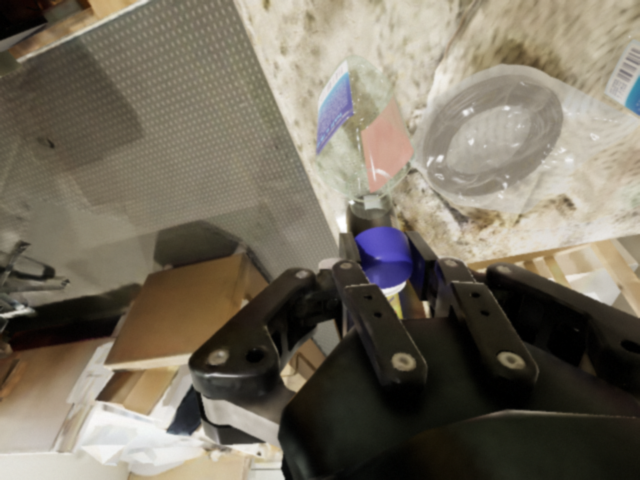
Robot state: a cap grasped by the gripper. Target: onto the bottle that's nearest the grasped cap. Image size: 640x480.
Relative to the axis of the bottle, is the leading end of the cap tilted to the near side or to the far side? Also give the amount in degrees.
near side, 3 degrees
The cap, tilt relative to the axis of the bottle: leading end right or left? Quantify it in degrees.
left, 1 degree
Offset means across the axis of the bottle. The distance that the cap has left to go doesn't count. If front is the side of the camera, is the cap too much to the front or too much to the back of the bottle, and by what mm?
Too much to the back, 2 mm.
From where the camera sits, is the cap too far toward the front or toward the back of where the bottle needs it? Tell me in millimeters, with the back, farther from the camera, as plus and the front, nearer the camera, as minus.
+2 mm
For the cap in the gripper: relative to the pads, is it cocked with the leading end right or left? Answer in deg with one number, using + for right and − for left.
0
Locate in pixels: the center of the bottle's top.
x=371, y=204
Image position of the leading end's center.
x=378, y=245
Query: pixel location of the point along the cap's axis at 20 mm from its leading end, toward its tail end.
x=384, y=276
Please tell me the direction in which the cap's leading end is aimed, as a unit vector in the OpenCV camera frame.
[-0.02, -0.76, 0.64]
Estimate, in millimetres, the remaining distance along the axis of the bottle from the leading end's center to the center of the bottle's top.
32 mm
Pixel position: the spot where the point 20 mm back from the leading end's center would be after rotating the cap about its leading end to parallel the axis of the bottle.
x=383, y=275
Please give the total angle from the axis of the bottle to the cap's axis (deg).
4 degrees
